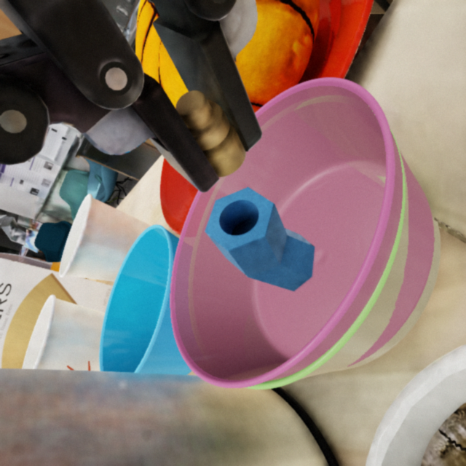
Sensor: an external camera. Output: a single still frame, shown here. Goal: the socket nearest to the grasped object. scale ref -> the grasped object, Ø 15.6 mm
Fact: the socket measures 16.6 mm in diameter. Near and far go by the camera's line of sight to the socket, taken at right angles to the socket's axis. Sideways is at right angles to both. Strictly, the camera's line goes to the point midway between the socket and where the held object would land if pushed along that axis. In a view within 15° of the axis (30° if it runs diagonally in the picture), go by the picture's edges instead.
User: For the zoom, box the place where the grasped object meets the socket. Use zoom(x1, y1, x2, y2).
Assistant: zoom(110, 80, 330, 300)
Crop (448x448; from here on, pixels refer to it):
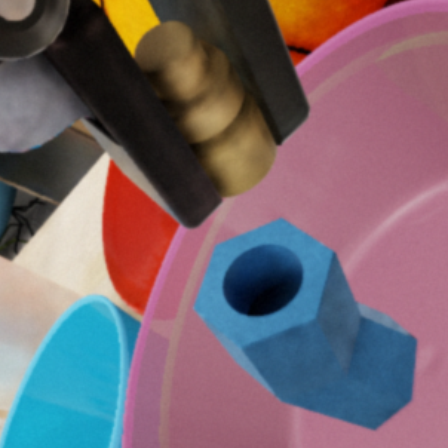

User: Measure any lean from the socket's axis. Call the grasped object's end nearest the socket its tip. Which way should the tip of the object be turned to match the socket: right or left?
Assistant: Left

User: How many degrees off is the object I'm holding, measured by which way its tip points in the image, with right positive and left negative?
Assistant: 2°

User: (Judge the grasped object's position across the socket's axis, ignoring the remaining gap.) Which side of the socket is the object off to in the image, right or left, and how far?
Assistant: Right, 5.6 mm

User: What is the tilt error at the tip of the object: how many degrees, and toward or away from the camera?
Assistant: 5° away from the camera

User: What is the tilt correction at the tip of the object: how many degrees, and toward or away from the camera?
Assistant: 5° toward the camera
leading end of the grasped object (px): [231, 157]
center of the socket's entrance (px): [262, 279]
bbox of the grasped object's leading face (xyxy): [186, 117, 278, 199]
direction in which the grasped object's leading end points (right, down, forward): [0.33, 0.40, 0.86]
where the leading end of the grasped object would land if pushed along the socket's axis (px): [289, 268]
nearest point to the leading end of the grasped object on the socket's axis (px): [198, 171]
